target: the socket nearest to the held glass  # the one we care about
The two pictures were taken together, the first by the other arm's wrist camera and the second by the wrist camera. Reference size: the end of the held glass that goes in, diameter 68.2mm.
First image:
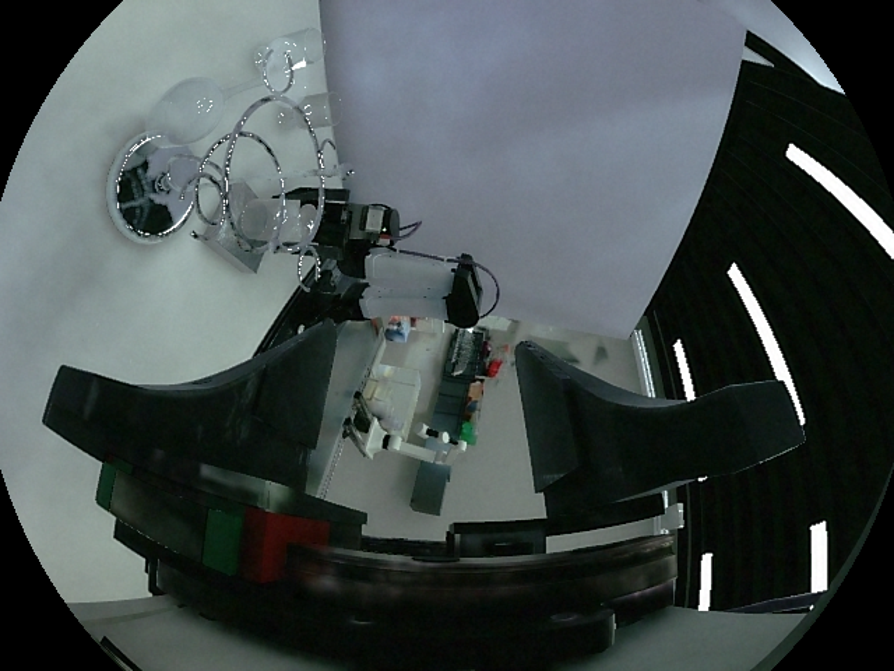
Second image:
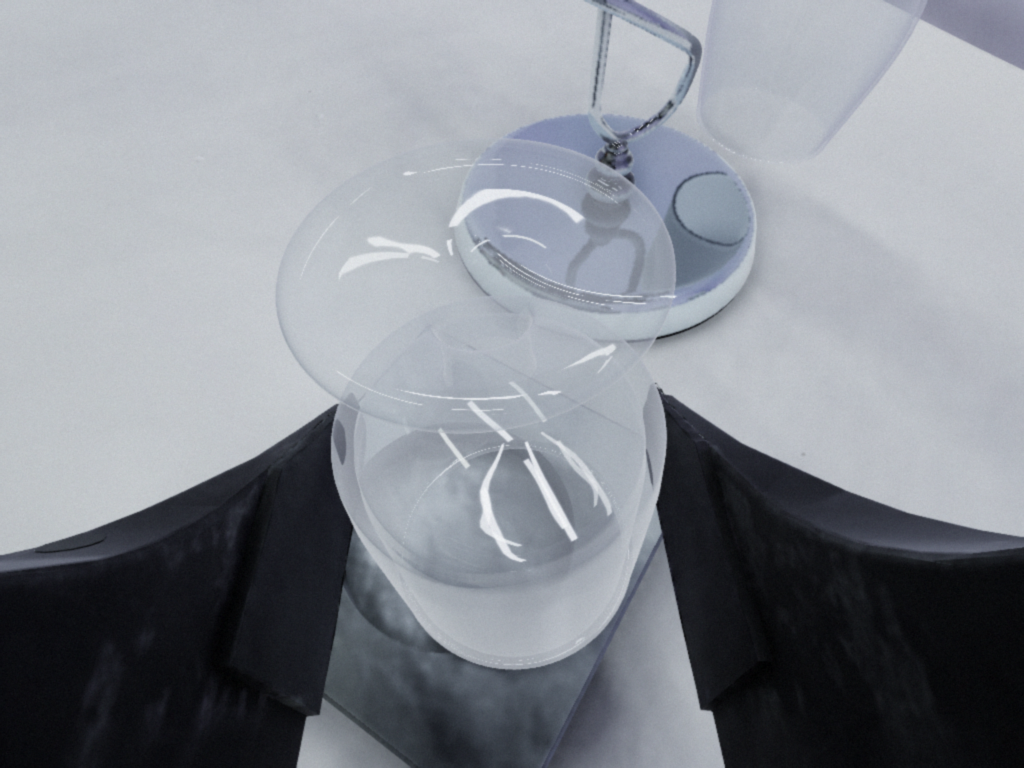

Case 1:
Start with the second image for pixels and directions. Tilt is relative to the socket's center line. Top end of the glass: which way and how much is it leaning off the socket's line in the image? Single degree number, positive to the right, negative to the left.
-4°

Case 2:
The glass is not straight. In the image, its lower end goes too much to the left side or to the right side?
right

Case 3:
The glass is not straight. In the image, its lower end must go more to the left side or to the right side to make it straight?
left

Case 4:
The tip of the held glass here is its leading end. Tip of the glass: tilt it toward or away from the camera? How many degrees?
Away, 2°

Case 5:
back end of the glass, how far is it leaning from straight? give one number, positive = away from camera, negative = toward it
+2°

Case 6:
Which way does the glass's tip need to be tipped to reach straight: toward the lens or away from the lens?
Away from the lens, by 2°.

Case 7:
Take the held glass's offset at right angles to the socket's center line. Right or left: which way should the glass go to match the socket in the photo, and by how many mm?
Left, 17.1 mm

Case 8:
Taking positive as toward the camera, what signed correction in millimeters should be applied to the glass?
-8.6 mm

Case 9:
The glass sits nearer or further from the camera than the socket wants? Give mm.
Nearer, 8.6 mm.

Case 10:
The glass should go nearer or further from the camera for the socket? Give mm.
Further, 8.6 mm.
